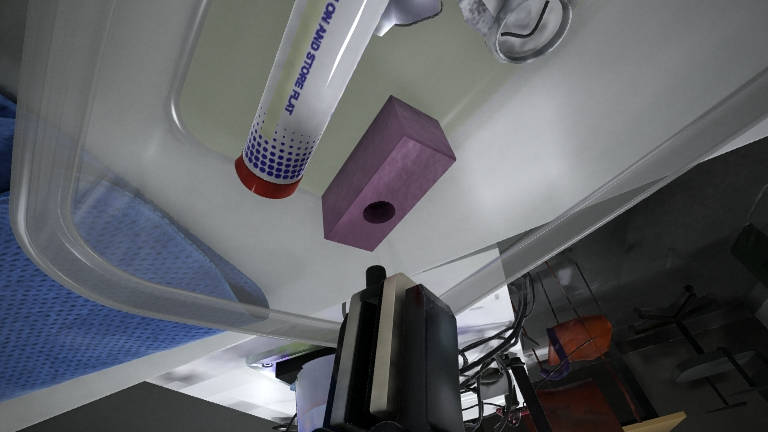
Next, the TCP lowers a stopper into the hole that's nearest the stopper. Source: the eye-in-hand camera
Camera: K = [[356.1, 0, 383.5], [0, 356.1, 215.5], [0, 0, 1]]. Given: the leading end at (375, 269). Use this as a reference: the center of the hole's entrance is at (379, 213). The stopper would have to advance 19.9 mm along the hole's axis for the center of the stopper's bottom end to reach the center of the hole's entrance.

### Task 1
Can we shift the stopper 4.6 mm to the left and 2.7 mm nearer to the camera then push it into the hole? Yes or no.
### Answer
No. That move goes the wrong way. Swing the stopper's rear end 4.0° to the right and 4.3° nearer to the camera, pivoting on its leading end. Move the stopper 4.6 mm to the right and 2.7 mm nearer to the camera. Then guide it straight in.

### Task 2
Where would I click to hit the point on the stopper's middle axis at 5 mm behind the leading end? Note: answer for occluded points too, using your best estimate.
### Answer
(376, 283)

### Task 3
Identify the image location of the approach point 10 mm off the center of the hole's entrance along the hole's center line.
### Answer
(383, 235)

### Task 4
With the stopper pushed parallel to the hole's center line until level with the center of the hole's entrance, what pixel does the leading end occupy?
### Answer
(366, 220)

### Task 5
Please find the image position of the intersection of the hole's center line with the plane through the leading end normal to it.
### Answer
(389, 260)

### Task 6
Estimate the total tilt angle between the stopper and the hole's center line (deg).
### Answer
5.9°
